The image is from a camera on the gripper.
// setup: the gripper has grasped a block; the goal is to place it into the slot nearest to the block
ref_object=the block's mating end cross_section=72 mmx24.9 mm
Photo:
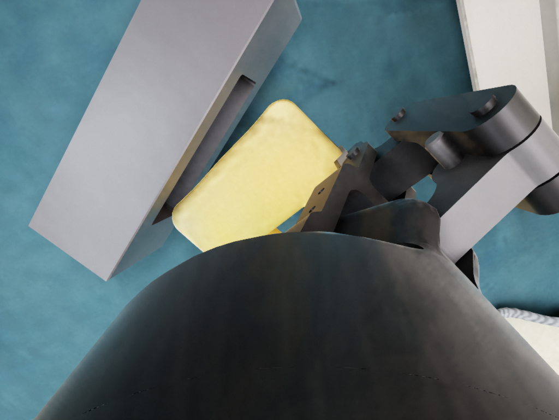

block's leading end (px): (224, 154)
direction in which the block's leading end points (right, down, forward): [-0.72, -0.67, -0.17]
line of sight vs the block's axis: 88 deg
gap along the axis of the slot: 7.3 mm
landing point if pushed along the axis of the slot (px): (210, 144)

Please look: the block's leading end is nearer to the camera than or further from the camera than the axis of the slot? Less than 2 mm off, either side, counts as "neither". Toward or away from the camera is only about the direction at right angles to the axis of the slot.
neither

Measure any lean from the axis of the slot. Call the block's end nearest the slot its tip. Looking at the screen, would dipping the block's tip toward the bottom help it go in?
Yes

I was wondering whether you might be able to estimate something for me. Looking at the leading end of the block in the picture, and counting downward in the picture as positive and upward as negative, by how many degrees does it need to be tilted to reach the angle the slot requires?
+8°

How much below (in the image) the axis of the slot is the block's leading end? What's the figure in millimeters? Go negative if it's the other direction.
-4.3

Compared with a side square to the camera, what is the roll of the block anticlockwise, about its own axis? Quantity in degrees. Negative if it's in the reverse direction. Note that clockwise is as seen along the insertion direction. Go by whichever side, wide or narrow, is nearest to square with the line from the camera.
13

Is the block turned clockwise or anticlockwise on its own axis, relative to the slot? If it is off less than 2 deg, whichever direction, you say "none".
none

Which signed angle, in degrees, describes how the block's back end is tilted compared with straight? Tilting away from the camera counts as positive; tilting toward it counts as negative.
+11°

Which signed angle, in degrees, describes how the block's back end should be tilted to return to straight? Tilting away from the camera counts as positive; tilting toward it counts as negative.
-11°
